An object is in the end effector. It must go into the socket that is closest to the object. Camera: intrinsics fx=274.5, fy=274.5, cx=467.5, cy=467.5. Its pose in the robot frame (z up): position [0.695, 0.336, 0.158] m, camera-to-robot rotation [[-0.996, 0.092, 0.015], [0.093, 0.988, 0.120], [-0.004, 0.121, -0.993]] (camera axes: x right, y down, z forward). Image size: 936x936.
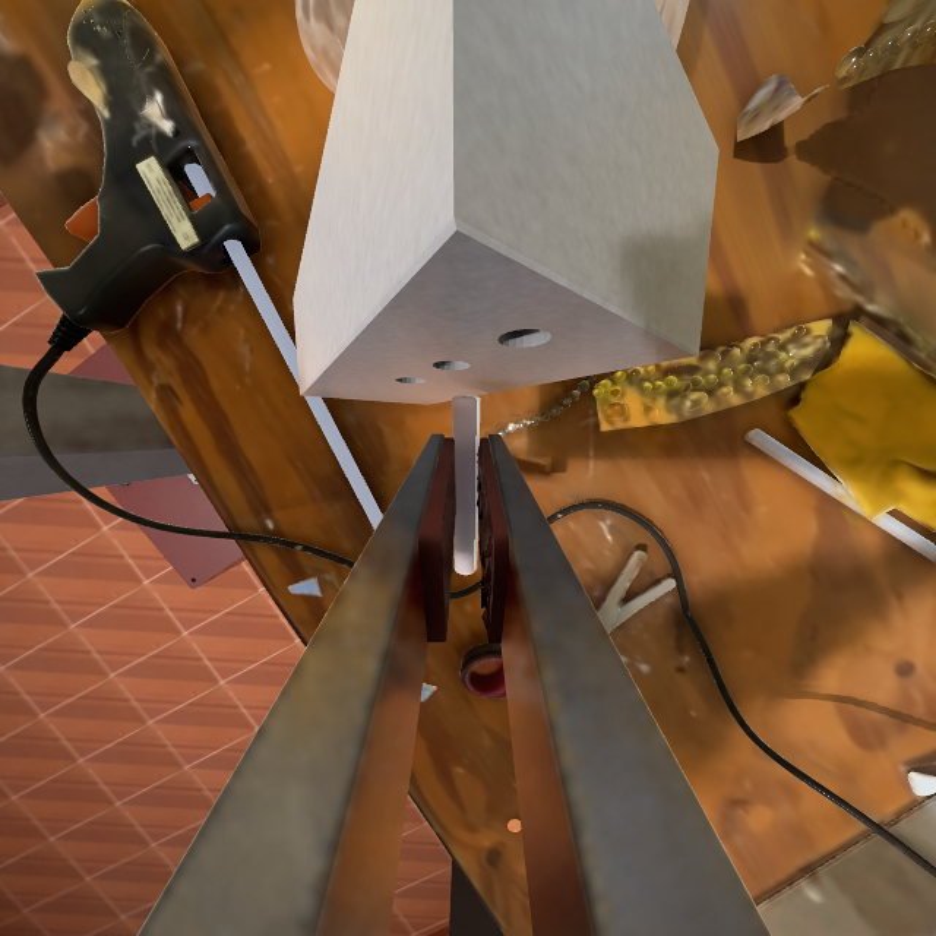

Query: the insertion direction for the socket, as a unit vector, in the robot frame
[-0.09, -1.00, 0.00]

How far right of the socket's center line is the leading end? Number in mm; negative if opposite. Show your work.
Leading end at (466, 396), socket at (451, 365)
Gap along the axis ≈ 6.8 mm
Pushed straight in, it lands at (466, 368)
Its miss has a component of 14.7 px right
Scale that way ≈ 4.03 px/mm
Offset = 14.7 / 4.03 = 3.6 mm
So: 3.6

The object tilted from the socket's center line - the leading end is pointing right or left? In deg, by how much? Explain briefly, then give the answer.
Leading end at (466, 396)
50 mm back along its center line: (465, 559)
If it were straight, that would be at (466, 579)
The difference has a component of 0.6 px right
At about 3.36 px/mm, that's 0.6 / 3.36 = 0.2 mm
Its rear end leans asin(0.2 / 50) = 0° that way
So: 0°

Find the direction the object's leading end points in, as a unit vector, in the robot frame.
[-0.10, -0.97, 0.21]

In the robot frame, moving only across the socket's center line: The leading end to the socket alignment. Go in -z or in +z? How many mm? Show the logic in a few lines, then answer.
Move right ≈ -3.6 mm, along [-0.99, 0.09, -0.04]
Move away from the camera ≈ -3.1 mm, along [0.04, 0.00, -1.00]
z: -3.6 × -0.04 + -3.1 × -1.0 = 3.2 mm
So: 3.2 mm +z

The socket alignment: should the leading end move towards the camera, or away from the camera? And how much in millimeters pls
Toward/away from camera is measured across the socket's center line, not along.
3.1 mm towards

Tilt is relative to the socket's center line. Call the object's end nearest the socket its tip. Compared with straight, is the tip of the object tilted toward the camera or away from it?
The tip is tilted 12° toward the camera.

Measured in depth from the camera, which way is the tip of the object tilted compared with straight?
Toward the camera

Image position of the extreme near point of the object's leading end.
(466, 397)

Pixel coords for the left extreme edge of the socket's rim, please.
(432, 365)

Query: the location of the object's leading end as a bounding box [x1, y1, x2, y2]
[451, 395, 480, 397]

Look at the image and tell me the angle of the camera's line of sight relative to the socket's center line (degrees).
77

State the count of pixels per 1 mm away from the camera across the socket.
1.0

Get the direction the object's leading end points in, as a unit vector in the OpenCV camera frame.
[0.00, -0.95, -0.32]

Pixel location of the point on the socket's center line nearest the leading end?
(451, 394)
